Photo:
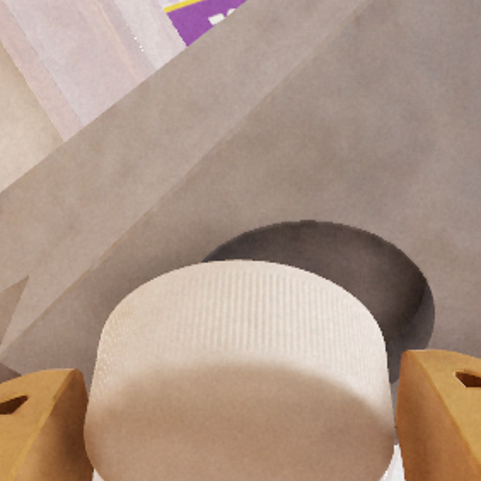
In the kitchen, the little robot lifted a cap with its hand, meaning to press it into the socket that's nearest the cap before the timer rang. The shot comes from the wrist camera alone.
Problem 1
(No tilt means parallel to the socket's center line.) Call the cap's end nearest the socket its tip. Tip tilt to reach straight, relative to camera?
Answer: 4° away from the camera.
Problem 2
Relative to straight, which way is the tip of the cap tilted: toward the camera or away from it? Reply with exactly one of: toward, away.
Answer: toward
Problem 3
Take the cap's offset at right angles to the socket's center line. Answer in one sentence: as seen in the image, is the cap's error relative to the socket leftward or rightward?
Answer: Its error is leftward.
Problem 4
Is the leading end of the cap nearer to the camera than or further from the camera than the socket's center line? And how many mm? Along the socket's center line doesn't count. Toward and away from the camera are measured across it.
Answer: nearer, 5 mm
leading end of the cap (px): (242, 362)
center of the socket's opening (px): (305, 323)
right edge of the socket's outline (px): (433, 325)
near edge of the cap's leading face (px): (239, 258)
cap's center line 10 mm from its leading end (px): (240, 430)
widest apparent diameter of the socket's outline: 256 px
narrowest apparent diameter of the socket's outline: 186 px
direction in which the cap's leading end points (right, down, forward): [0.01, -0.64, 0.77]
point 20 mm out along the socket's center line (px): (309, 438)
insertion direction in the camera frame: [0.03, -0.58, 0.81]
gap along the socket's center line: 12 mm
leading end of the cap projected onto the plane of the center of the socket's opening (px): (246, 296)
